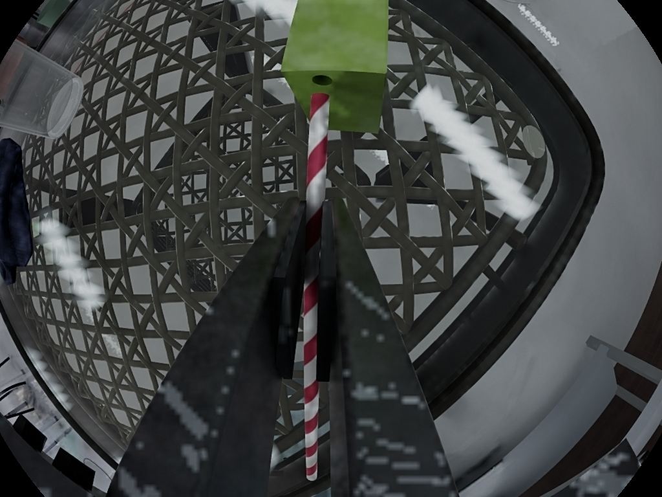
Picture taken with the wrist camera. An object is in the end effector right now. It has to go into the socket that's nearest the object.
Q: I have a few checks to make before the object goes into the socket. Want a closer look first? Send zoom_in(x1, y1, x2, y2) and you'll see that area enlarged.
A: zoom_in(270, 60, 380, 170)
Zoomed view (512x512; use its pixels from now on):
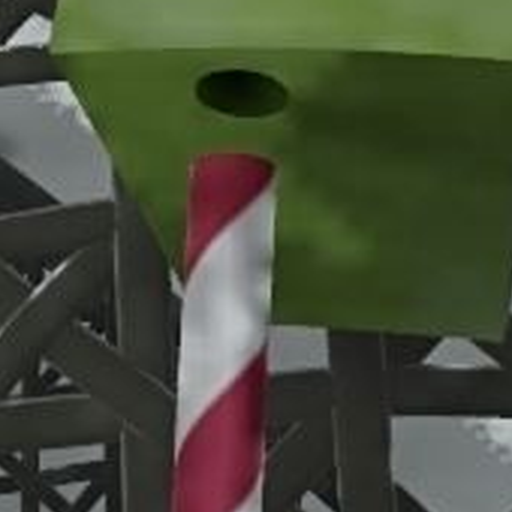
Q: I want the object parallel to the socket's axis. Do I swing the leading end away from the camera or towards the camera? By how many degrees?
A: 5.4° away
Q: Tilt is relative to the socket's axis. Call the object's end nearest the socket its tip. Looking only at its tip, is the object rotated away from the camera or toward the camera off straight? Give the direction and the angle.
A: Toward the camera, 5.4°
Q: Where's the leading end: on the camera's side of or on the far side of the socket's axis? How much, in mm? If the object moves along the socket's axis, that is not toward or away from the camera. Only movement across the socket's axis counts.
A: 0.4 mm to the far side
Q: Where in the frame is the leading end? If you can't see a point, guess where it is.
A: [233, 168]
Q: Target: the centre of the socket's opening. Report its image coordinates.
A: [242, 94]
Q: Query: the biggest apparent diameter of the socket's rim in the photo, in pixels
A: 98
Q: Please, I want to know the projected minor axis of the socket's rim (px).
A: 47
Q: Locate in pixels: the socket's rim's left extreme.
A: [193, 88]
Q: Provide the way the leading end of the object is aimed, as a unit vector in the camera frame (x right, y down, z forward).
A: [0.04, -0.98, -0.19]
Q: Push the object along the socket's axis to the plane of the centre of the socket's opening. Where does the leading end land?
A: [243, 97]
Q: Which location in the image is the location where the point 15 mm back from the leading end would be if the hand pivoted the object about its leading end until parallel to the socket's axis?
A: [210, 342]
